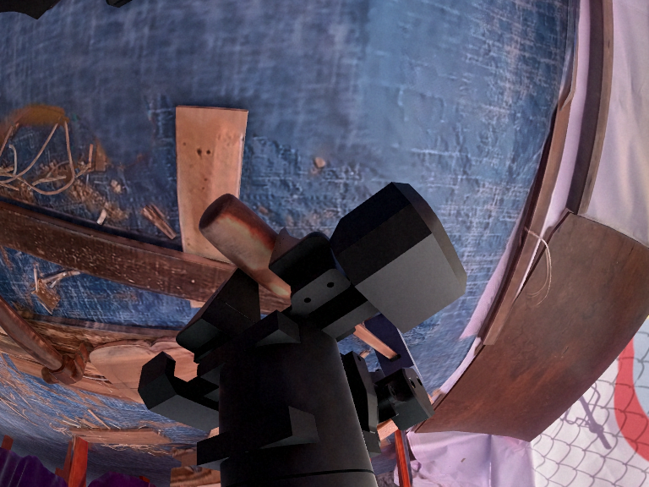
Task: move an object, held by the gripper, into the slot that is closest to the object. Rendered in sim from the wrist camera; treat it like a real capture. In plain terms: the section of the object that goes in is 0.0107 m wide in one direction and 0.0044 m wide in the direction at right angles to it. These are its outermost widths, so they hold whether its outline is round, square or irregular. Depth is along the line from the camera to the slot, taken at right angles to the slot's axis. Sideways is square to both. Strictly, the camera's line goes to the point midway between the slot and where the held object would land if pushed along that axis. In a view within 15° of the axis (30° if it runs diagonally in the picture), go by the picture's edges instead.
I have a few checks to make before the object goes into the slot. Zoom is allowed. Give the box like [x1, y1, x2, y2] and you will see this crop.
[330, 300, 430, 400]
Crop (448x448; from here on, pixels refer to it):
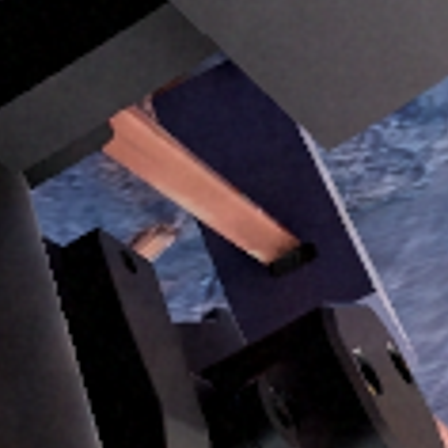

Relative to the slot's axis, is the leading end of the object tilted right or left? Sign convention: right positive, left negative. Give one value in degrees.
+9

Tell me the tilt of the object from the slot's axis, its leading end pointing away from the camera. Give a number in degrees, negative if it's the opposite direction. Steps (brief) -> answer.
Leading end at (283, 253)
50 mm back along its center line: (194, 182)
If it were straight, that would be at (219, 156)
The difference has a component of 6.6 px toward the camera
At about 3.55 px/mm, that's 6.6 / 3.55 = 1.9 mm
Its tail end leans asin(1.9 / 50) = 2° that way, so its leading end points away from the camera
Final answer: +2

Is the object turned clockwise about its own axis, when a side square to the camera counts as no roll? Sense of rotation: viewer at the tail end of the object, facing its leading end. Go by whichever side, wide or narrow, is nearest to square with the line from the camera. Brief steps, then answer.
Across its leading end, its midline runs from (266, 263) to (301, 242)
Square to the camera, that would run from (270, 269) to (296, 236)
So it's rolled about 24° clockwise
Final answer: Yes

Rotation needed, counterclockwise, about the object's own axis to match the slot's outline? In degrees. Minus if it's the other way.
0
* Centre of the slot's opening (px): (293, 259)
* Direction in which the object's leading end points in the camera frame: [0.57, 0.59, 0.58]
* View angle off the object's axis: 31°
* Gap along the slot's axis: 1.9 mm
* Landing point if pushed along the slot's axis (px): (285, 256)
